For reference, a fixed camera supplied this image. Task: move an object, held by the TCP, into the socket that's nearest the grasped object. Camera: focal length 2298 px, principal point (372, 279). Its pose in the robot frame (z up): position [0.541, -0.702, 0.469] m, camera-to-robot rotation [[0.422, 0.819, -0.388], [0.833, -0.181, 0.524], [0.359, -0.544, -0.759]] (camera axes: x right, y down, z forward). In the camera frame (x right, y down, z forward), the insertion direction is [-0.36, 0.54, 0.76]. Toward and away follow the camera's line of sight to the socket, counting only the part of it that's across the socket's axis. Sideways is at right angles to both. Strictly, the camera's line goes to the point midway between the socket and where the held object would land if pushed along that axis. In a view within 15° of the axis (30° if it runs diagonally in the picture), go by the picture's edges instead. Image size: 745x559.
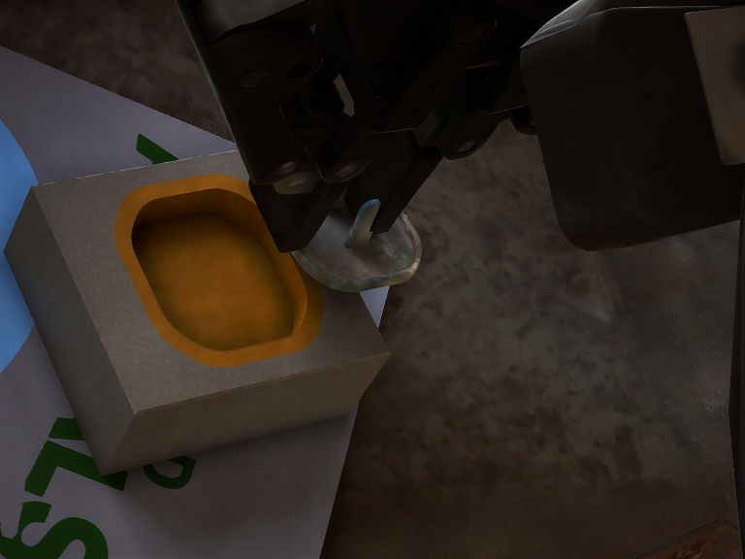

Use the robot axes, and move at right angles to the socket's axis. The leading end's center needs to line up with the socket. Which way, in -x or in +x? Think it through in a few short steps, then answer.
Move right ≈ -20.8 mm, along [0.76, 0.64, 0.00]
Move away from the camera ≈ -21.2 mm, along [-0.64, 0.76, 0.00]
x: -20.8 × 0.76 + -21.2 × -0.64 = -2.2 mm
Answer: -x

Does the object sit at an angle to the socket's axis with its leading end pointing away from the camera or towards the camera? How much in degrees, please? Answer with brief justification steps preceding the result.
If it were straight, the object would be seen about 41° from end-on
It's seen about 47° from end-on
Its top leans 47 - 41 = 6° away from the camera, so its leading end points towards the camera
Answer: 6 degrees towards

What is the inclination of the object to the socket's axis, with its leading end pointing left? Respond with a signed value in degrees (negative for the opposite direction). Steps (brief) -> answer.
Leading end at (341, 229)
10 mm back along its center line: (353, 202)
If it were straight, that would be at (355, 206)
The difference has a component of 4.0 px left
At about 4.12 px/mm, that's 4.0 / 4.12 = 1.0 mm
Its top leans asin(1.0 / 10) = 6° that way, so its leading end points right
Answer: -6

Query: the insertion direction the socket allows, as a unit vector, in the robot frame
[0.00, 0.00, -1.00]

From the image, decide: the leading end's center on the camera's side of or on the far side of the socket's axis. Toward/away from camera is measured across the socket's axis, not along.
far side

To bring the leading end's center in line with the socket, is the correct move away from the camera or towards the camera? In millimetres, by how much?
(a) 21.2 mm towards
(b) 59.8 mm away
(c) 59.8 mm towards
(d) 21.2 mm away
a

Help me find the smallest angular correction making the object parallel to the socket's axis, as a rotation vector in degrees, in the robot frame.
[1, 8, 0]
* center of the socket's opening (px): (220, 267)
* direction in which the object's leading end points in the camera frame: [-0.31, 0.66, 0.69]

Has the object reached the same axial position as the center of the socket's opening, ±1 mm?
no
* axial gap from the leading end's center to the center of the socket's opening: 10.6 mm
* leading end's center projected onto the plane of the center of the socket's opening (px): (326, 253)
